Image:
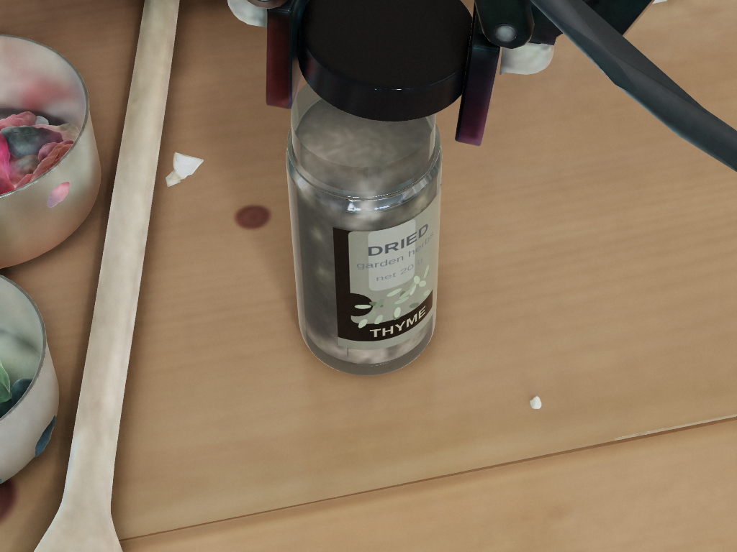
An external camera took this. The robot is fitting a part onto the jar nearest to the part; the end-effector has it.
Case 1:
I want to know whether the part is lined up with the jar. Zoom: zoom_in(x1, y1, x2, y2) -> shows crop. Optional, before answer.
zoom_in(240, 0, 540, 300)
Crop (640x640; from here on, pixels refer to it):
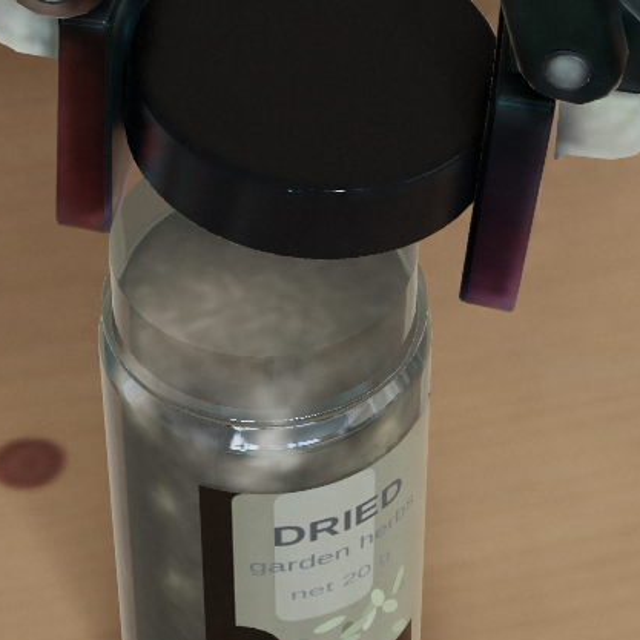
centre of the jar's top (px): (263, 242)
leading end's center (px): (310, 126)
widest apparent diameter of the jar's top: 310 px
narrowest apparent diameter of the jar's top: 221 px
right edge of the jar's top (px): (419, 240)
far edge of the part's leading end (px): (308, 0)
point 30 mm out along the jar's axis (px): (259, 46)
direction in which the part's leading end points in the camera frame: [-0.08, 0.62, 0.78]
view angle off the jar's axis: 44 degrees

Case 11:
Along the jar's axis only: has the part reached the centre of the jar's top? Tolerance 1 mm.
no
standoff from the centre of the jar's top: 5.8 mm
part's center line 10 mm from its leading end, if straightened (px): (310, 62)
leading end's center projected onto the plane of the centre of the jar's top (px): (310, 162)

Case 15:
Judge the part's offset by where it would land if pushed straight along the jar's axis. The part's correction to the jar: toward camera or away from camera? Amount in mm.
Toward camera, 12.9 mm.

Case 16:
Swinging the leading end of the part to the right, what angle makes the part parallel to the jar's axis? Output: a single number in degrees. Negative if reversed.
5
